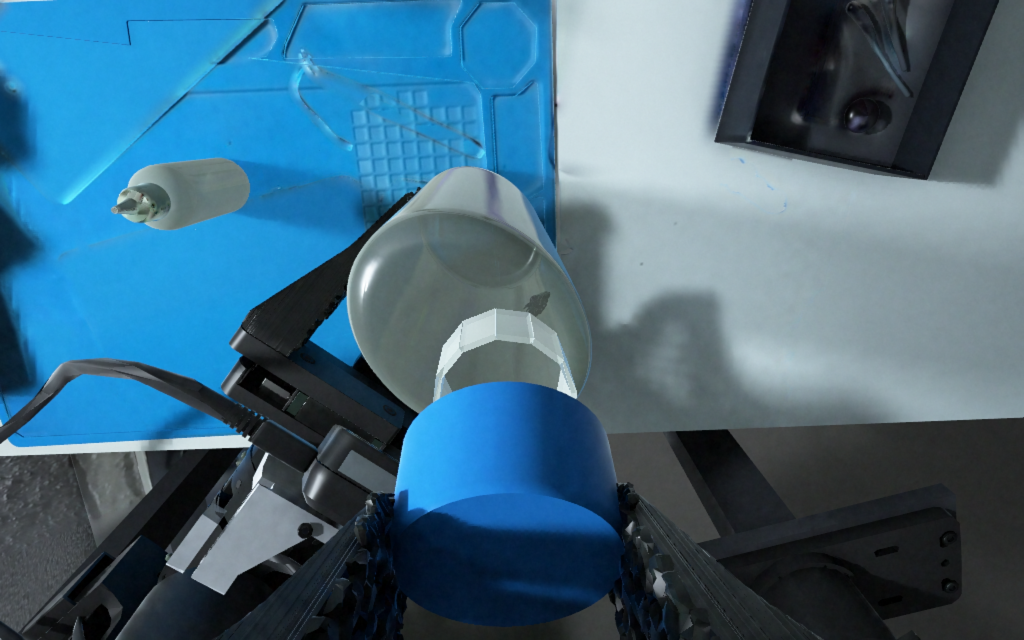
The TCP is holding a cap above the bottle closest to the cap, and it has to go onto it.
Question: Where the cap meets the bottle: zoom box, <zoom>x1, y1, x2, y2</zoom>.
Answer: <zoom>330, 250, 700, 620</zoom>
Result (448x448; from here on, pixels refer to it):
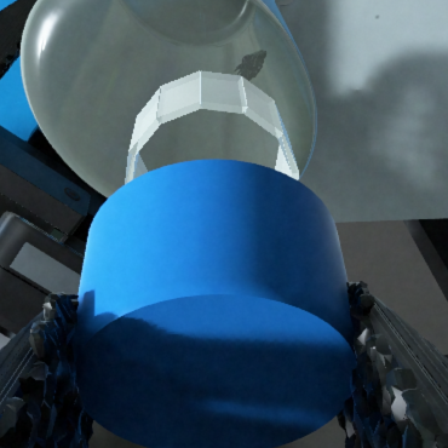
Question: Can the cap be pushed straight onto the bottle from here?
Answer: Not yet. Tilt the cap's back end 16.6° closer to the camera, pivoting on its leading end. Then slide it straight on.
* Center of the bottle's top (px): (211, 183)
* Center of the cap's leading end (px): (213, 253)
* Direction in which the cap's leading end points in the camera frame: [-0.02, -0.58, 0.81]
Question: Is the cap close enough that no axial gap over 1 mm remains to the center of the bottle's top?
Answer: No
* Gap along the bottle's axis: 2.36 cm
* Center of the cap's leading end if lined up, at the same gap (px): (214, 255)
